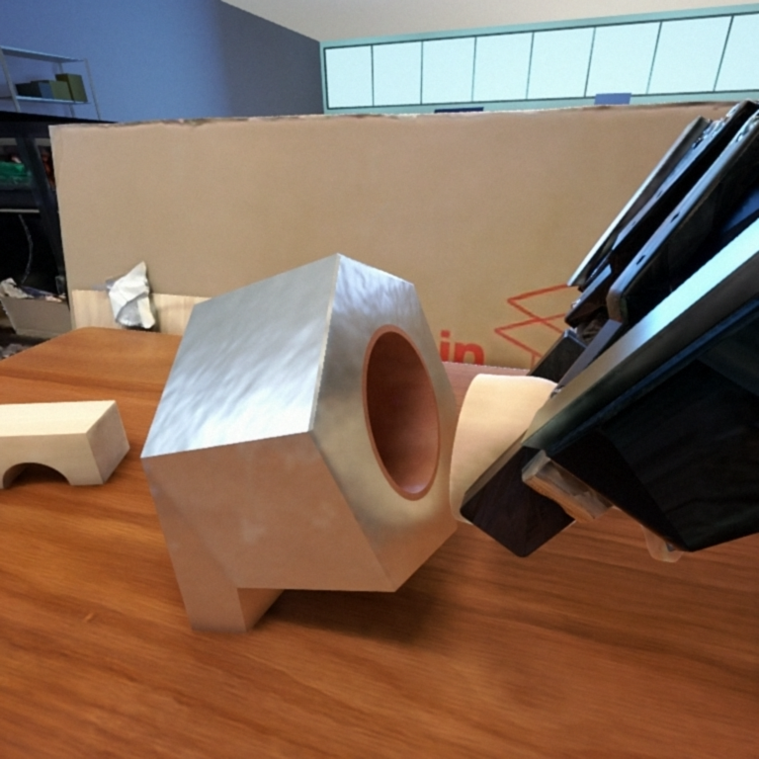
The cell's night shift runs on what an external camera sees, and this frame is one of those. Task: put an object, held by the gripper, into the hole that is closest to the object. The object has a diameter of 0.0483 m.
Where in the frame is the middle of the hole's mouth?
[406, 410]

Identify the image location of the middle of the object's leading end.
[469, 445]

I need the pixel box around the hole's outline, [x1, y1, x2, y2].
[366, 331, 437, 493]

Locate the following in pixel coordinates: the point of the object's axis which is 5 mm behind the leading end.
[485, 448]

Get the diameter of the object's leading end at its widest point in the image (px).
148

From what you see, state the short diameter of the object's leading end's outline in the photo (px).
29

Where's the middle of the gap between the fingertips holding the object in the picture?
[504, 473]

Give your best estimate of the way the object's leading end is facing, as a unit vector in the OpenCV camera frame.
[-0.91, -0.13, 0.39]

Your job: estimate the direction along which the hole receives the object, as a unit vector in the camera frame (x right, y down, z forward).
[-0.88, 0.18, 0.45]

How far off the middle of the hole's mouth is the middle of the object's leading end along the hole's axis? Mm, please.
13.1 mm

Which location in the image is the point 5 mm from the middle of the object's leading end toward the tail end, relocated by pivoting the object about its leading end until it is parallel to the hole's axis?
[485, 444]

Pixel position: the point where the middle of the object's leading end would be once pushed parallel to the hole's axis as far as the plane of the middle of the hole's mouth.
[431, 450]

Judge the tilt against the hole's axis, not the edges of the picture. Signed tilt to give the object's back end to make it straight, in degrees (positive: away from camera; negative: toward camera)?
-4.6°

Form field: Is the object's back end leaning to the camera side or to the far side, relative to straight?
The back end leans 4.6° to the far side.

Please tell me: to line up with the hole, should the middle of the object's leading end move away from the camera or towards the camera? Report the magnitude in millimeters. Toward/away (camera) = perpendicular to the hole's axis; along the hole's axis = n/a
15.0 mm towards

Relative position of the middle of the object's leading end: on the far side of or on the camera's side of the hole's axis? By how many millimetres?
15.0 mm to the far side
